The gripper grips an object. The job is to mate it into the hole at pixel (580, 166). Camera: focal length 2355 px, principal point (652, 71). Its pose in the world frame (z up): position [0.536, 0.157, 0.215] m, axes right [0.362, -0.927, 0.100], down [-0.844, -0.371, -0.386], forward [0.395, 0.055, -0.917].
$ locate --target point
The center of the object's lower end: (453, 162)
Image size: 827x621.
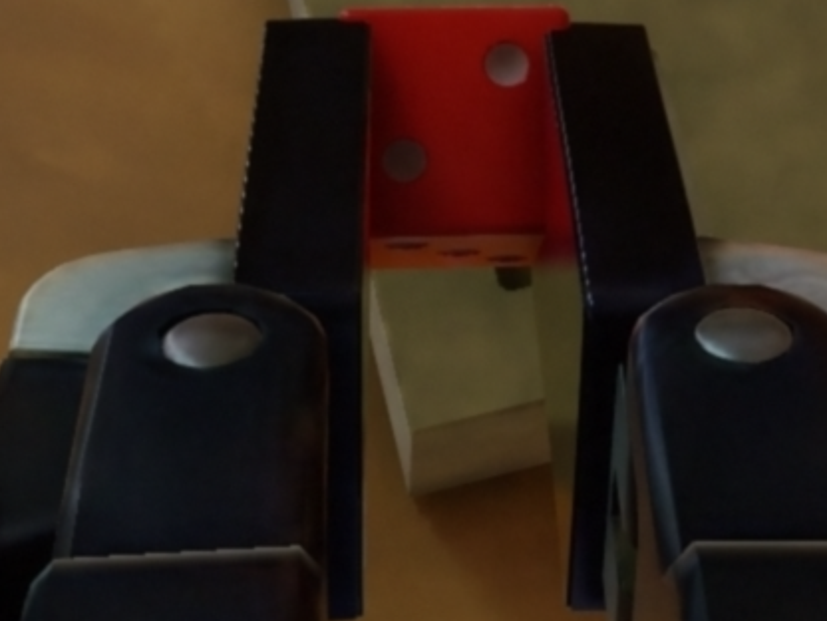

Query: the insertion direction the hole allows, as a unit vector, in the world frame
[0.00, 0.00, -1.00]
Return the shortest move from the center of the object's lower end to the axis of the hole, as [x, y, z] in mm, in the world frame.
[15.3, -6.1, 0.0]
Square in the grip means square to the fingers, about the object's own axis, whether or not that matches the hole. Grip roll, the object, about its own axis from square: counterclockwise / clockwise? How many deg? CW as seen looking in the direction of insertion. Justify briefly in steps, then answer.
Across its leading end, its midline runs from (345, 164) to (561, 160)
Square in the fingers, that would run from (345, 162) to (561, 162)
So it's rolled about 1° counterclockwise
Final answer: 1° counterclockwise
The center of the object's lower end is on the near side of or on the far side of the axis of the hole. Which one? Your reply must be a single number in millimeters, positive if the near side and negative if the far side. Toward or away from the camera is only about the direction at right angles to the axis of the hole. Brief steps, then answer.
Leading end at (453, 162), hole at (580, 166)
Gap along the axis ≈ 31.9 mm
Pushed straight in, it lands at (445, 295)
Its miss has a component of 146.2 px to the near side
Scale that way ≈ 11.05 px/mm
Offset = 146.2 / 11.05 = 13.2 mm
Final answer: +13.2
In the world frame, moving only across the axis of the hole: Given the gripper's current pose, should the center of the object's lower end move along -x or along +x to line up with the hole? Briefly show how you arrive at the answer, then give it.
Move right ≈ 9.9 mm, along [0.26, -0.97, 0.00]
Move to the far side ≈ 13.2 mm, along [0.97, 0.26, 0.00]
x: 9.9 × 0.26 + 13.2 × 0.97 = 15.4 mm
Final answer: +x
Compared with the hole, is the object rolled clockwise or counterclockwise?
Clockwise
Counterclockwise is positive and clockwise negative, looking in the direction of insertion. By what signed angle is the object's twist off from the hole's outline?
-13°
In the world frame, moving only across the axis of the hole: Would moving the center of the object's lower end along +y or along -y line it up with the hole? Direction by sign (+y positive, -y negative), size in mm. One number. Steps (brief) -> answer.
Move right ≈ 9.9 mm, along [0.26, -0.97, 0.00]
Move to the far side ≈ 13.2 mm, along [0.97, 0.26, 0.00]
y: 9.9 × -0.97 + 13.2 × 0.26 = -6.2 mm
Final answer: -6.2
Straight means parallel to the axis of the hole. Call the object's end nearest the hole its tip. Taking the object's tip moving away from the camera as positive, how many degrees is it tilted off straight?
10°
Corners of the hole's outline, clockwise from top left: (446, 90), (655, 44), (715, 242), (500, 293)
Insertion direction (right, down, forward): [-0.10, 0.39, 0.92]
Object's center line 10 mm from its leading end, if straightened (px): (457, 111)
